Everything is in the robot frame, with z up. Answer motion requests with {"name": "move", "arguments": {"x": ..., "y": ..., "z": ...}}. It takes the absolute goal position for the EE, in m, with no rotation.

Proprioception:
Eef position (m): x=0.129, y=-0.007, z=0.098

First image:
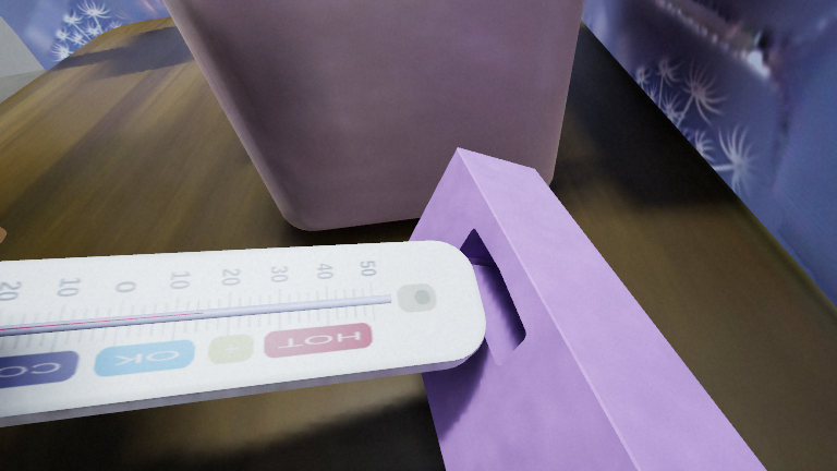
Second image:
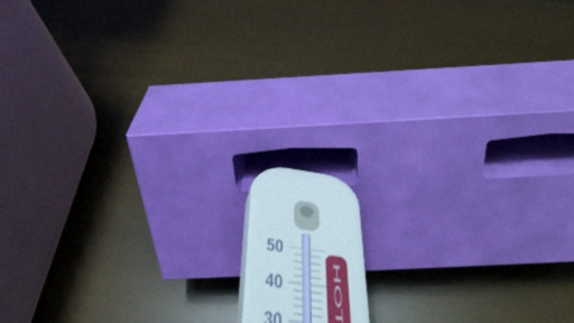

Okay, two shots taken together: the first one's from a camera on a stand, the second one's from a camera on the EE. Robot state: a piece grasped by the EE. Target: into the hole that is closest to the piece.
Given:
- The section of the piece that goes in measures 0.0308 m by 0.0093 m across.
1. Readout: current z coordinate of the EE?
0.098

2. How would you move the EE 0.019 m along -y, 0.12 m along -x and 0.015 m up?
{"name": "move", "arguments": {"x": 0.009, "y": -0.026, "z": 0.113}}
